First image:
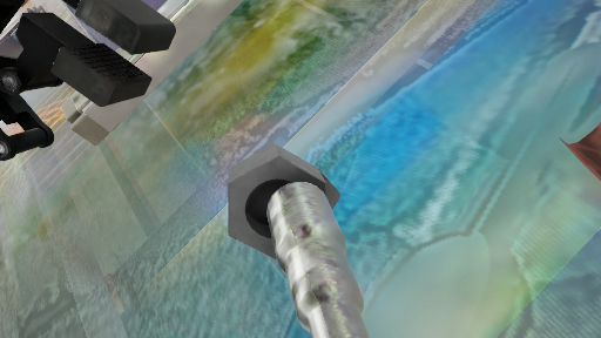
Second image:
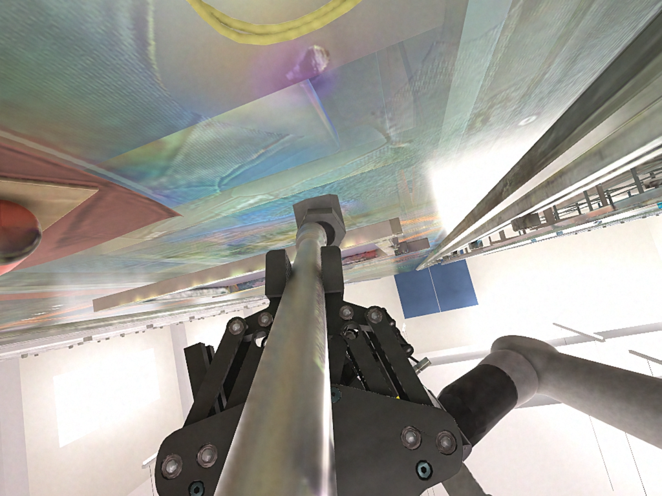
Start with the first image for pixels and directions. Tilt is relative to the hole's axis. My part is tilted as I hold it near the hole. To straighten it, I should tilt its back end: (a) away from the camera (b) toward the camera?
b
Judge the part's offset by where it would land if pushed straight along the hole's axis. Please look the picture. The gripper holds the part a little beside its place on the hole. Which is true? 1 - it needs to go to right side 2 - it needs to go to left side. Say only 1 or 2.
2
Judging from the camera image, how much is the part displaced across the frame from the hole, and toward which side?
8 mm toward the right
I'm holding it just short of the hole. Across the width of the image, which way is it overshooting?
To the right.
